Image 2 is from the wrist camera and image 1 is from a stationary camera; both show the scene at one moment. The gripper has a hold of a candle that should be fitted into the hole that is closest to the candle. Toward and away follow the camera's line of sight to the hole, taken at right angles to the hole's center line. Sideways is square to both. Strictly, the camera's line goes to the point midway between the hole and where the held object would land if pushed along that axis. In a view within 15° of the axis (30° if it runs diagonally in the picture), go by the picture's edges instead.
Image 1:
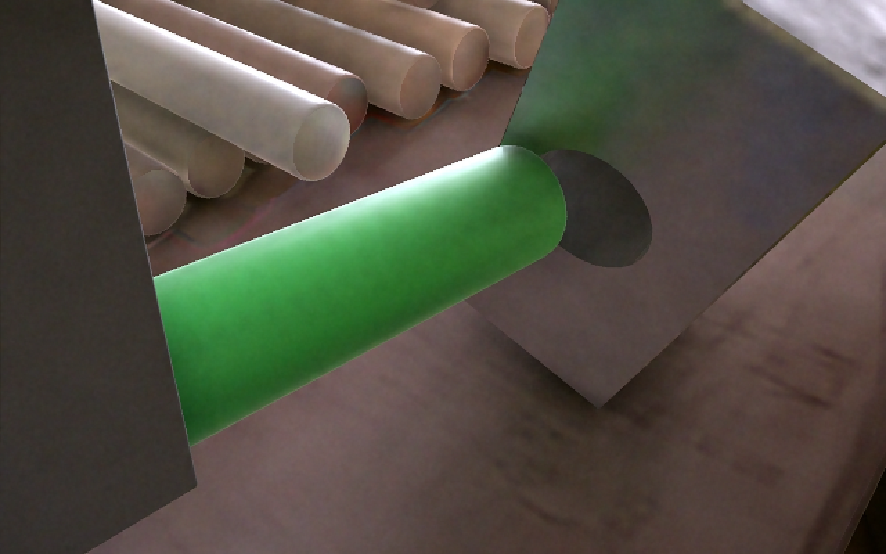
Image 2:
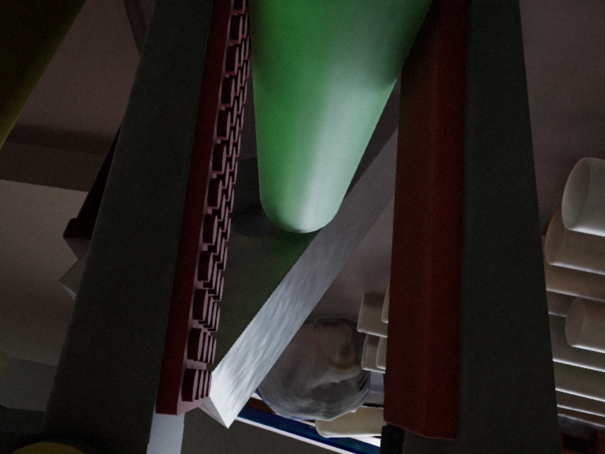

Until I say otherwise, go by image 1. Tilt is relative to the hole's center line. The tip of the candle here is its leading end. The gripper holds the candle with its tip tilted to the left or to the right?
The tip is tilted to the right.
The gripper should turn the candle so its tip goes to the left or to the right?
So the tip goes to the left.
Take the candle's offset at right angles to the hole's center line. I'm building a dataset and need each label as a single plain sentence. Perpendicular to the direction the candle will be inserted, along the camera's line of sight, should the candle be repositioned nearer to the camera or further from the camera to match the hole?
It should be repositioned nearer to the camera.
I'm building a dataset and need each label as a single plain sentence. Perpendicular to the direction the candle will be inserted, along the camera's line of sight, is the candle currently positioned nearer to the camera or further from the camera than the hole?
It is positioned further from the camera.
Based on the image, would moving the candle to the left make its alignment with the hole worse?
Yes
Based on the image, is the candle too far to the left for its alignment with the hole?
Yes
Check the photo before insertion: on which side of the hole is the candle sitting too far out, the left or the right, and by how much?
The left, 10.1 mm
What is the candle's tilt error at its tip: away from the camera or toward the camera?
The tip is off by 10° away from the camera.
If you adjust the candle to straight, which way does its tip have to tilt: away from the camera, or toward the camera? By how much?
Toward the camera, 10 degrees
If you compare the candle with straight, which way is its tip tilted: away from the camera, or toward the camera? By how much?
Away from the camera, 10 degrees
